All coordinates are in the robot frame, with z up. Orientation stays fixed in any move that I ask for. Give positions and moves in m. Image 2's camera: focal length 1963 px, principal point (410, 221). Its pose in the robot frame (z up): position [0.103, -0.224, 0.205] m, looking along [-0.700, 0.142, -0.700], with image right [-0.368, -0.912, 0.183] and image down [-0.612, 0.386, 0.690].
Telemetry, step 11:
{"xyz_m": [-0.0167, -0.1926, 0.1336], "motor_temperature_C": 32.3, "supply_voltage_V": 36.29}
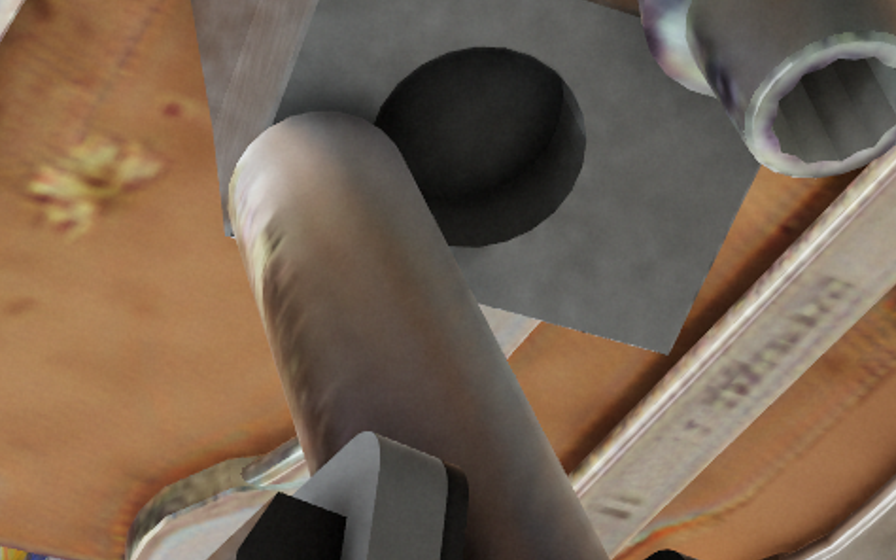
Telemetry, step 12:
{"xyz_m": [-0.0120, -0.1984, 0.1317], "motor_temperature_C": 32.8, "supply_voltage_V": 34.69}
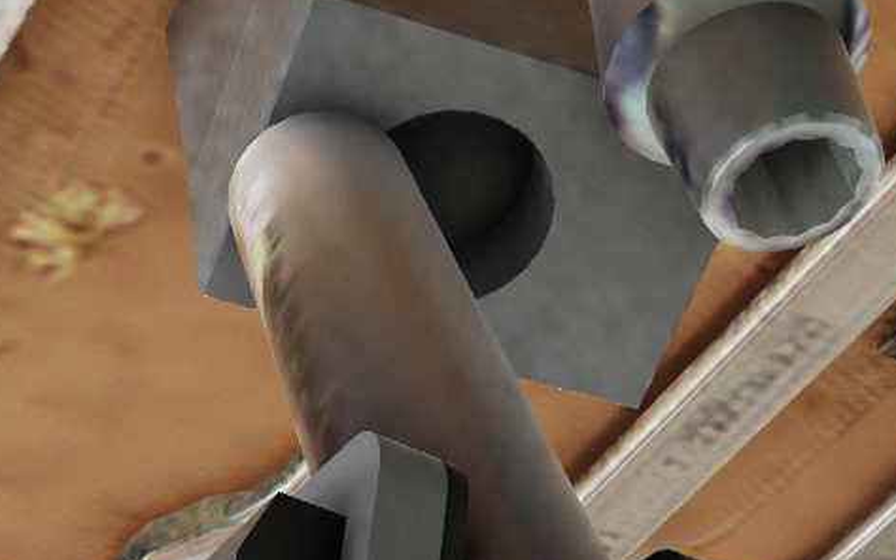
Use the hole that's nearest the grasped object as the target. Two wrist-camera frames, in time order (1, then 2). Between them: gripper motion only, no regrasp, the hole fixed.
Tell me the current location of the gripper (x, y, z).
[-0.0120, -0.1984, 0.1317]
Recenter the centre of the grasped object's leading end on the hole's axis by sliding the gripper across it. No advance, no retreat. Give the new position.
[-0.0205, -0.2098, 0.1334]
